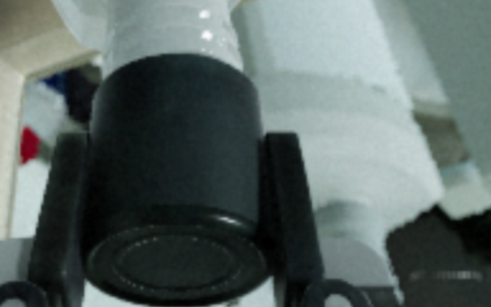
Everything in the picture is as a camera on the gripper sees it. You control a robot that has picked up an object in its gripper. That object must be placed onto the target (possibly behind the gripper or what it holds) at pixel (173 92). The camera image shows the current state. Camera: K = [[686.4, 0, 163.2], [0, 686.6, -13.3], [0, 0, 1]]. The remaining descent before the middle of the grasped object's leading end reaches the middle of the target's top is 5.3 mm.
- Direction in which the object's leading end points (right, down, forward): [0.02, -0.67, 0.74]
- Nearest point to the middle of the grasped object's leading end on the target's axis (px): [175, 109]
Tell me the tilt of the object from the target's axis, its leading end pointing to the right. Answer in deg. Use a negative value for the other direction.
5
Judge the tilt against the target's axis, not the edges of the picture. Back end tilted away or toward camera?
toward
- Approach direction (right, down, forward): [-0.07, -0.71, 0.70]
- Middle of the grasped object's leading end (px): [176, 107]
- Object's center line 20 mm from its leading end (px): [176, 179]
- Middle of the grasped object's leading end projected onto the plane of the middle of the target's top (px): [175, 90]
